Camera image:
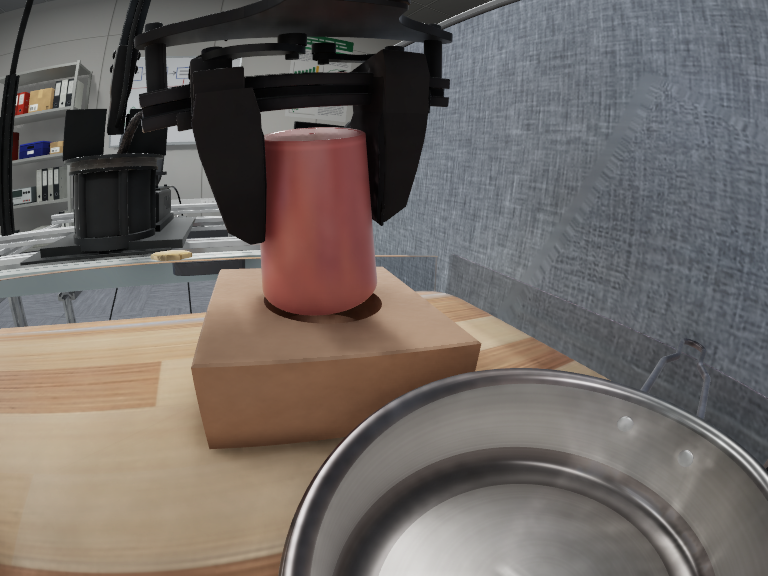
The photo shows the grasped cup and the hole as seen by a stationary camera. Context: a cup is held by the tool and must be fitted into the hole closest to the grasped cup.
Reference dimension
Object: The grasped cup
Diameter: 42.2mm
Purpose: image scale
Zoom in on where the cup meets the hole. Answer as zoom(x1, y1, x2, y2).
zoom(180, 40, 460, 320)
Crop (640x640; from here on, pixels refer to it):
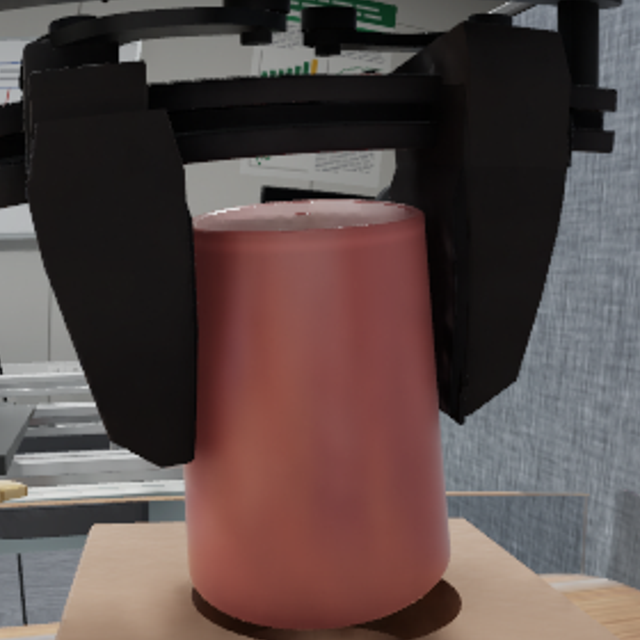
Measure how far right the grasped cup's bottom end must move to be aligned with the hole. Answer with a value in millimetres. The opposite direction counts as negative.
1
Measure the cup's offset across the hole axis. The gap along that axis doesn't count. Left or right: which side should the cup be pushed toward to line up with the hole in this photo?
right
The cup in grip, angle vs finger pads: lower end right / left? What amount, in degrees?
0°
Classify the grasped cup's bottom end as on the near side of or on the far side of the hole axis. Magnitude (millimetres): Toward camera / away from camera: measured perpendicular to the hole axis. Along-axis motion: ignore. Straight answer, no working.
3 mm to the far side
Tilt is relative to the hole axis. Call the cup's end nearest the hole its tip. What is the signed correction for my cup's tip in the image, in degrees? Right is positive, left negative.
-5°
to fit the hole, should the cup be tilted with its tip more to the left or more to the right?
left
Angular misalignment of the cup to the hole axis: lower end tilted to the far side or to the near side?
far side
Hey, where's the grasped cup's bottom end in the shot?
(319, 550)
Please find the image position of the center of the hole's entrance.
(326, 592)
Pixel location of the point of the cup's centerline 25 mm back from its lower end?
(309, 404)
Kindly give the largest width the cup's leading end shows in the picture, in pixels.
262
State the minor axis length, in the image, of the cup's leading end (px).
140
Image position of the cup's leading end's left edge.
(190, 556)
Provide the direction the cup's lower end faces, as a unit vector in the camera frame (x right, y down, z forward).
[-0.03, 0.84, 0.54]
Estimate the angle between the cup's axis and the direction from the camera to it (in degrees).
58
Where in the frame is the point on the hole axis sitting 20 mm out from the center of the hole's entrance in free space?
(331, 468)
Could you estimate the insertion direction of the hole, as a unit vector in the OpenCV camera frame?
[-0.09, 0.95, 0.31]
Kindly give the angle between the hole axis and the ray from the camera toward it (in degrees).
70
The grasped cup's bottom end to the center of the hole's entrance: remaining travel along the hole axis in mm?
6 mm
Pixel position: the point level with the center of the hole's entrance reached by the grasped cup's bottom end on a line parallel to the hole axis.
(317, 584)
